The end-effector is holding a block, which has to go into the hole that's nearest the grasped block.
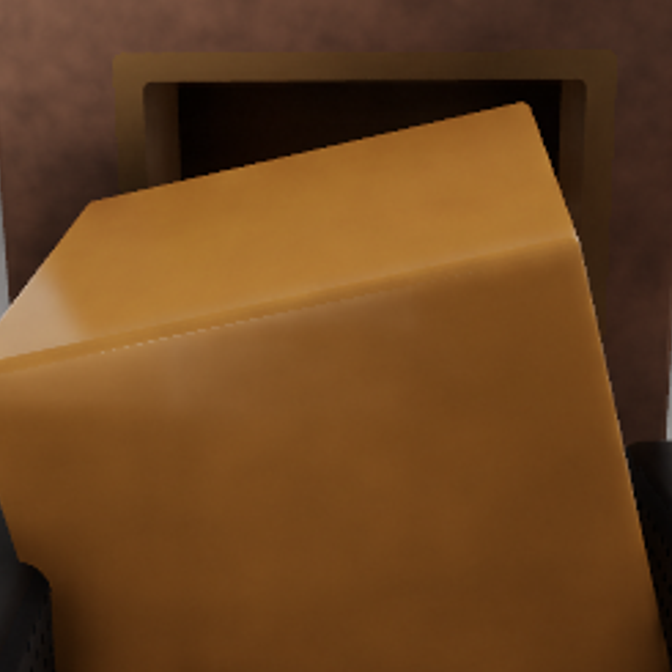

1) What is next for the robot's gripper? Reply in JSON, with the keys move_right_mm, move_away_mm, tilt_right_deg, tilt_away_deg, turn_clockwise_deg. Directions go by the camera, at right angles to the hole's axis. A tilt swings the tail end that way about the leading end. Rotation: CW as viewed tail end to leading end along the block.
{"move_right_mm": 0.3, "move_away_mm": -3.3, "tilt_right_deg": 0, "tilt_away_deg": 3, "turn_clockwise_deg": 13}

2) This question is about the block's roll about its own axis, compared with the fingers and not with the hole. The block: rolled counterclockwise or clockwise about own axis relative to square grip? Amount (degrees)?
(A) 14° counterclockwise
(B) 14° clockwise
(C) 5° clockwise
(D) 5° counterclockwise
A
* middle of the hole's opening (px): (363, 286)
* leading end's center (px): (355, 359)
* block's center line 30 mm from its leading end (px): (341, 517)
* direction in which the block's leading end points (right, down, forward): [0.05, -0.25, 0.97]
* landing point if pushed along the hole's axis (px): (358, 318)
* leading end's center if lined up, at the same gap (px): (361, 325)
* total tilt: 3°
